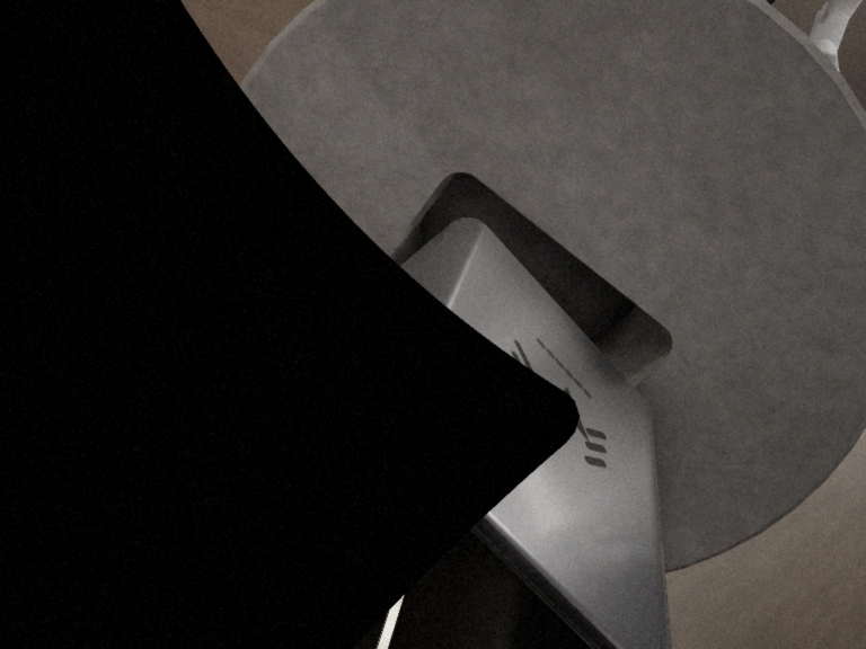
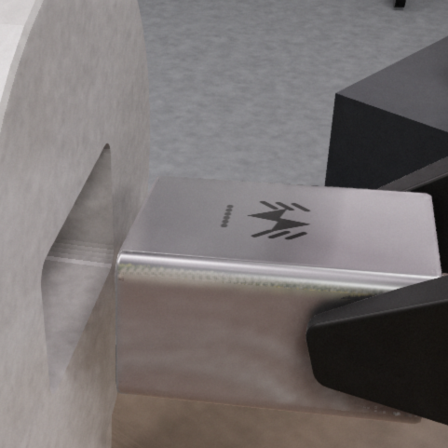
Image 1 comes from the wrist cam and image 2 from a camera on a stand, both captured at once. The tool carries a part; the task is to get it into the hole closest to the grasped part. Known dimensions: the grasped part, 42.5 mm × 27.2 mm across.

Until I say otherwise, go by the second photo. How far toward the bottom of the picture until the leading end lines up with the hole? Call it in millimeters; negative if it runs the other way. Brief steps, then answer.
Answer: Leading end at (136, 278), hole at (81, 264)
Gap along the axis ≈ 10.0 mm
Pushed straight in, it lands at (84, 272)
Its miss has a component of 7.1 px toward the bottom of the picture
Scale that way ≈ 5.43 px/mm
Offset = 7.1 / 5.43 = 1.3 mm
Answer: -1.3
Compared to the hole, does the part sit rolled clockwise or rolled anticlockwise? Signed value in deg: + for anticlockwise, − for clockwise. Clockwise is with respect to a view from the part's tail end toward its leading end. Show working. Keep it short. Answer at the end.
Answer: Across its leading end, its midline runs from (136, 343) to (137, 209)
Matched to the hole, that would run from (138, 336) to (134, 216)
So it's rolled about 11° clockwise
Answer: -11
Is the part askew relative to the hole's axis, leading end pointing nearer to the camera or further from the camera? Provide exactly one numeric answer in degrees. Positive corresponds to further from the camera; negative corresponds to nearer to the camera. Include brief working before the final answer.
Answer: If it were straight, the part would be seen about 79° from end-on
It's seen about 80° from end-on
Its tail end leans 80 - 79 = 1° further from the camera, so its leading end points nearer to the camera
Answer: -1
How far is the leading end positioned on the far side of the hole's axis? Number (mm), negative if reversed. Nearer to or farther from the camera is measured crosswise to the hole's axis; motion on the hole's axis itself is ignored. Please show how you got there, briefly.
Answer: The second photo: leading end at (136, 278), hole at (81, 264)
The first photo: leading end at (499, 363), hole at (512, 317)
Let g be the gap along the axis, d the offset away from the second photo's camera, and s the offset downward in the second photo
s ≈ 1.3 mm
In the second photo it looks 10.4 mm out along the axis: 0.97 g + 0.25 d = 10.4
In the first photo it looks 7.3 mm out along the axis: 0.44 g + 0.74 d + 0.51 s = 7.3
Solving: g = 9.9 mm, d = 3.1 mm
Answer: 3.1
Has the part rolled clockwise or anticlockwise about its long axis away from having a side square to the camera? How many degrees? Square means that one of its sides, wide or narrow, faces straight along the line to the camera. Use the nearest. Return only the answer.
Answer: 26° anticlockwise
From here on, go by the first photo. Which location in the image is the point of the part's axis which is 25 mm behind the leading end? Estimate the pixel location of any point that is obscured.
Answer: (474, 461)
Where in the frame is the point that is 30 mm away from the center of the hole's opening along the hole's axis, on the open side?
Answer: (474, 415)
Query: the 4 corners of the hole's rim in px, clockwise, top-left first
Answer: (456, 161), (683, 341), (562, 453), (357, 295)
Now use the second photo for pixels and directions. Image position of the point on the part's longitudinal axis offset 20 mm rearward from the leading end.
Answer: (245, 287)
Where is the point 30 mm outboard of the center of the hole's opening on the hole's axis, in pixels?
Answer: (244, 285)
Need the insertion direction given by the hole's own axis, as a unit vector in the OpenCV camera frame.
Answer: [-0.97, -0.14, 0.21]
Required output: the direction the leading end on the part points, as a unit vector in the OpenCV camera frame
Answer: [-0.98, -0.10, 0.19]
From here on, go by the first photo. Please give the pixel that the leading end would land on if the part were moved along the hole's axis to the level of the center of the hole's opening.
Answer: (510, 335)
